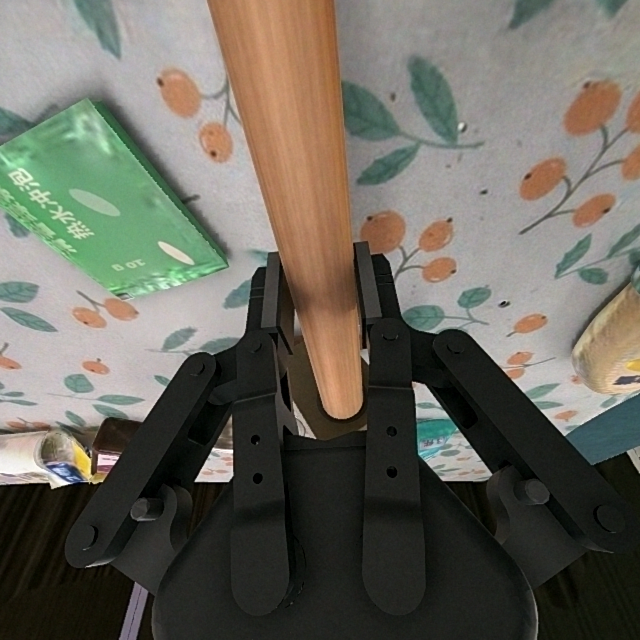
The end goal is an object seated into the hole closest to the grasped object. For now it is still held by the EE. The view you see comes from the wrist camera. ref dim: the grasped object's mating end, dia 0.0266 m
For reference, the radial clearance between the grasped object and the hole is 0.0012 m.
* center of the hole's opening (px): (342, 398)
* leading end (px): (342, 399)
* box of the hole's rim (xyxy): [320, 378, 364, 419]
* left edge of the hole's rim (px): (320, 401)
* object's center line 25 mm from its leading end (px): (338, 380)
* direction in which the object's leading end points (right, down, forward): [0.14, 0.66, 0.74]
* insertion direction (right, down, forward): [0.13, 0.64, 0.76]
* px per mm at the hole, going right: 1.5
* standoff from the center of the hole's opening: 2.8 mm
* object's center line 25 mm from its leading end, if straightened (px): (339, 381)
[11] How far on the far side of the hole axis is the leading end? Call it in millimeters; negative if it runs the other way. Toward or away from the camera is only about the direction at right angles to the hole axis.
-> -2.7
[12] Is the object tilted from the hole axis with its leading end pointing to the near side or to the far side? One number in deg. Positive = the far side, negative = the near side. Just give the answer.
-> -2
